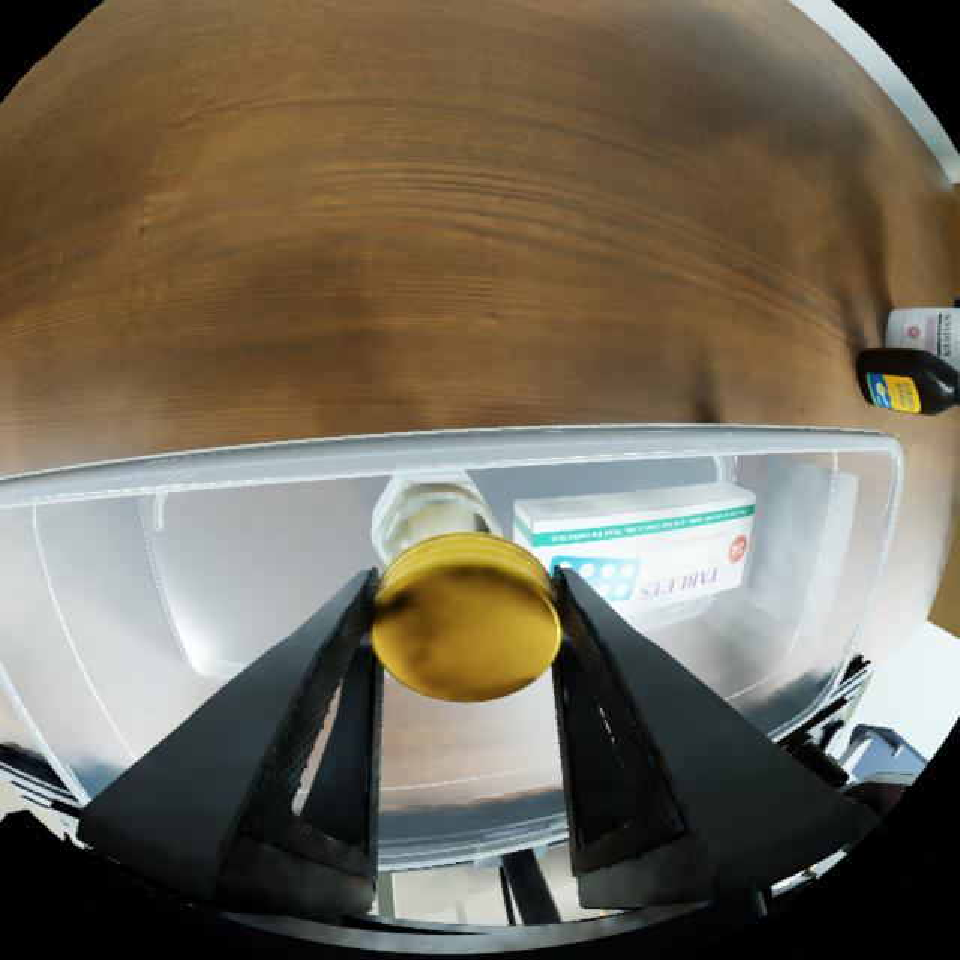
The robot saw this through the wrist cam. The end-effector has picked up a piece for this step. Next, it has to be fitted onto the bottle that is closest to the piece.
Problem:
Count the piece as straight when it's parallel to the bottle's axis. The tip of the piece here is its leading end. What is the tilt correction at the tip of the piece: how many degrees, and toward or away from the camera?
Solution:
4.1° away from the camera

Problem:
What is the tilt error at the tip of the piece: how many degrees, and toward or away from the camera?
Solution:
4.1° toward the camera

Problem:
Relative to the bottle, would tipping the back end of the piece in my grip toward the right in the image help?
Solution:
Yes
